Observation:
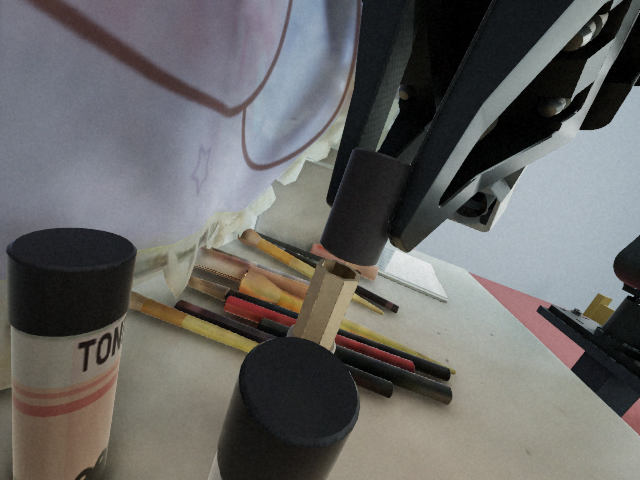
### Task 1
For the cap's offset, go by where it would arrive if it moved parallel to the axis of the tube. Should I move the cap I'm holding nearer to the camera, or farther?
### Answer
I should move it nearer.
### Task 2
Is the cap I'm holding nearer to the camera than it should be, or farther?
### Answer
It's farther than it should be.
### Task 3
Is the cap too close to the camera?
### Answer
No.
